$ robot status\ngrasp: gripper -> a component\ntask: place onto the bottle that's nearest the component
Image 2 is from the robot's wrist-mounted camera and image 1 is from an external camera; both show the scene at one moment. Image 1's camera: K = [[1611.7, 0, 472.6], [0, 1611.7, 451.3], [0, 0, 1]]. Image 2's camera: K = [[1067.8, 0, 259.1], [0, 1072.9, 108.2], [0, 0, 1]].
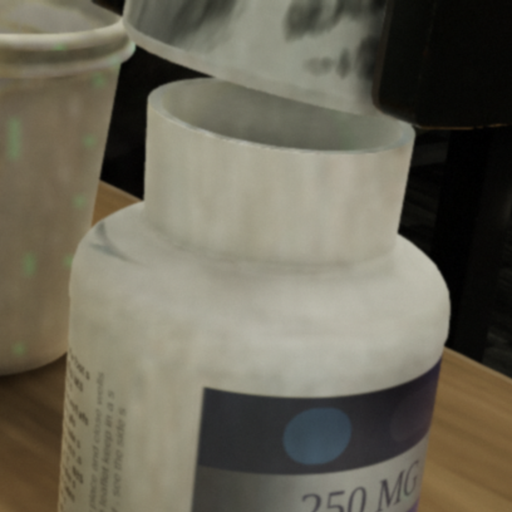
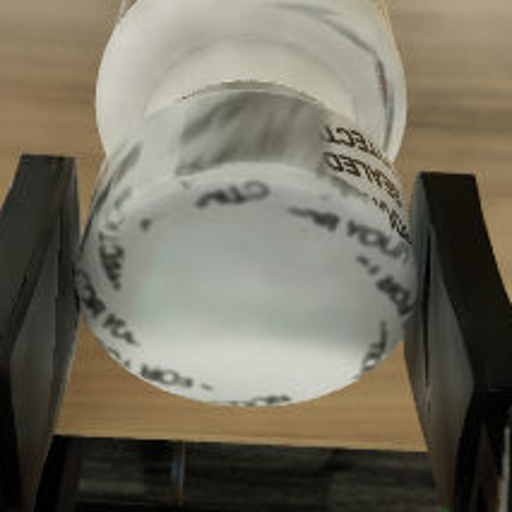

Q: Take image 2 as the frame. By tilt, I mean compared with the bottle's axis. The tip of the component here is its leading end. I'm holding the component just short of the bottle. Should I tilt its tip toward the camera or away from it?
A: Away from the camera.
